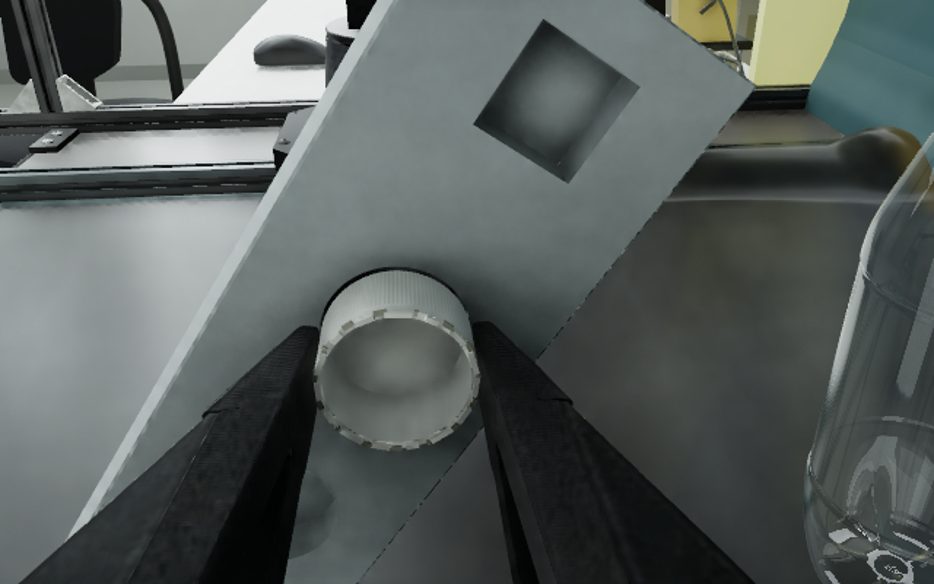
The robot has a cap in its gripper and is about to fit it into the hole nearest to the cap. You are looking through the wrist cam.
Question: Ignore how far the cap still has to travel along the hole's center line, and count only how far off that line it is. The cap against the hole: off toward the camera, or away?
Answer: toward the camera
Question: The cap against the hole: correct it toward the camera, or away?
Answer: away
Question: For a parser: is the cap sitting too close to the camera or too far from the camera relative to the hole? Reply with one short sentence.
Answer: It is too close to the camera.
